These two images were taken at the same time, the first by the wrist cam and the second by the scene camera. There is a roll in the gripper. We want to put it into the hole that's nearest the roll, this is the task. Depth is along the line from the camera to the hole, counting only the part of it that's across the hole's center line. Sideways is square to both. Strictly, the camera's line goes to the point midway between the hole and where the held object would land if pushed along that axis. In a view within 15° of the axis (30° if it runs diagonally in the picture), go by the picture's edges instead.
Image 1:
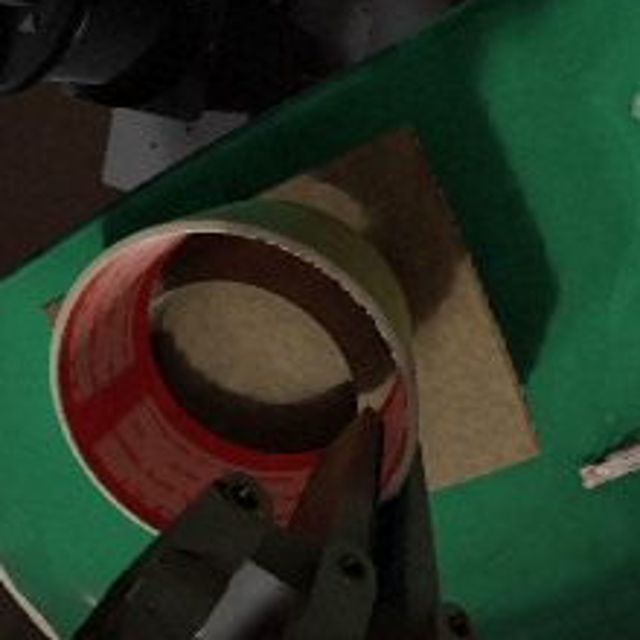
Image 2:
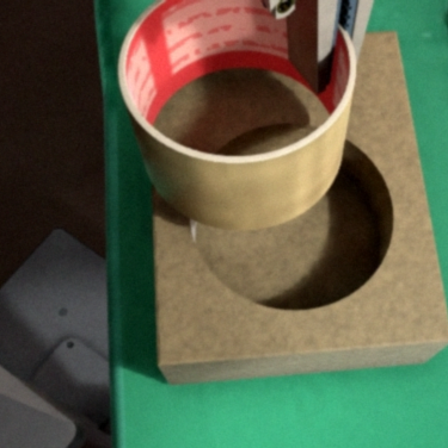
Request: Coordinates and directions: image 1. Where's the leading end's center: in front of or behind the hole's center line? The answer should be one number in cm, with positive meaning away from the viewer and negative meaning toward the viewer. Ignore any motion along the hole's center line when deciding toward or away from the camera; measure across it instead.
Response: -3.3
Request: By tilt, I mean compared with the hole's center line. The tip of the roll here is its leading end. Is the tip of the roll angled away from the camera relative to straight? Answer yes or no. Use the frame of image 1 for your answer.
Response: yes
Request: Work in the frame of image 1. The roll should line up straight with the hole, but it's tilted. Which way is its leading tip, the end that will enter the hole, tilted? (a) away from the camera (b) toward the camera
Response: a
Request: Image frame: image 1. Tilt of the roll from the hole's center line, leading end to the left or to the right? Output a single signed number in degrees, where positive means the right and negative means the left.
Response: -1
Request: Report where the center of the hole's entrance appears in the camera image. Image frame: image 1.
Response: (232, 400)
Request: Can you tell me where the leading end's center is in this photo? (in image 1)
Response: (268, 340)
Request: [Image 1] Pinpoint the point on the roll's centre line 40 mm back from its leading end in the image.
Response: (227, 399)
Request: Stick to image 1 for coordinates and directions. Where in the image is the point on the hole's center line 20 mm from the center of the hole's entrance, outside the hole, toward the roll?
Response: (210, 430)
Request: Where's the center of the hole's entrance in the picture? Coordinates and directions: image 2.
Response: (292, 212)
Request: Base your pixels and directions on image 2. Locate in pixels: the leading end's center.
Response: (243, 142)
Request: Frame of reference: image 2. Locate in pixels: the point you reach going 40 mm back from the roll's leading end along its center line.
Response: (238, 78)
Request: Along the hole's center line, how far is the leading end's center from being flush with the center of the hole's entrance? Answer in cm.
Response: 1.1 cm
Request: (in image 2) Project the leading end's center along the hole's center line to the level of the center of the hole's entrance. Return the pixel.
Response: (243, 155)
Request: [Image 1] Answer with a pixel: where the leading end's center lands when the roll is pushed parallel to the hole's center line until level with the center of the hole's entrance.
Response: (278, 326)
